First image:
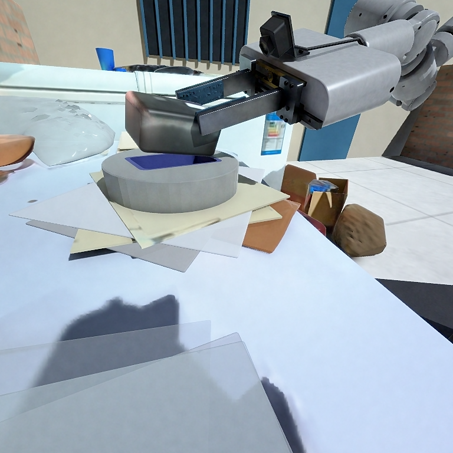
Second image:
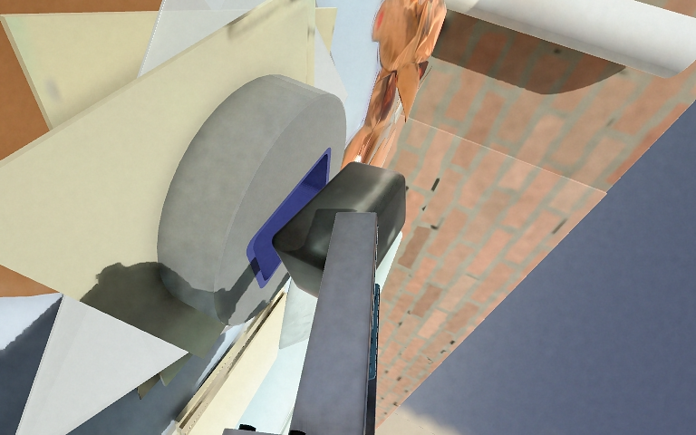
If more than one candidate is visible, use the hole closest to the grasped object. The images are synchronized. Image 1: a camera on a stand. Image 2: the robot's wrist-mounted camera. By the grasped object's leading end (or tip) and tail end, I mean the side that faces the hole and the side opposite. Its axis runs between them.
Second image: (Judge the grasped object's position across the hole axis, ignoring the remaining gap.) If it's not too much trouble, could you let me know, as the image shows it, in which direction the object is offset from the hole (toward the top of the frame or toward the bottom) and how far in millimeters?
Toward the top of the frame, 4 mm
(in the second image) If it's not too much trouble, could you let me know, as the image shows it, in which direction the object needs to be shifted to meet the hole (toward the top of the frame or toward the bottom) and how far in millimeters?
Toward the bottom of the frame, 4 mm
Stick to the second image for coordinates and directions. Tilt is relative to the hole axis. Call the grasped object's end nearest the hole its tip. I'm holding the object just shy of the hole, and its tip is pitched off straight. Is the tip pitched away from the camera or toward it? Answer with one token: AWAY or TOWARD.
AWAY
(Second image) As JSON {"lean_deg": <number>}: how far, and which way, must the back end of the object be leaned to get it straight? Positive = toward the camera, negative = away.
{"lean_deg": -18}
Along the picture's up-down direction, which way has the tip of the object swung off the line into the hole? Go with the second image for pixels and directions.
Downward
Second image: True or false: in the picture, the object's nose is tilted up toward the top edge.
False
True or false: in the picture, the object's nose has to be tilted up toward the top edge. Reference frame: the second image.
True
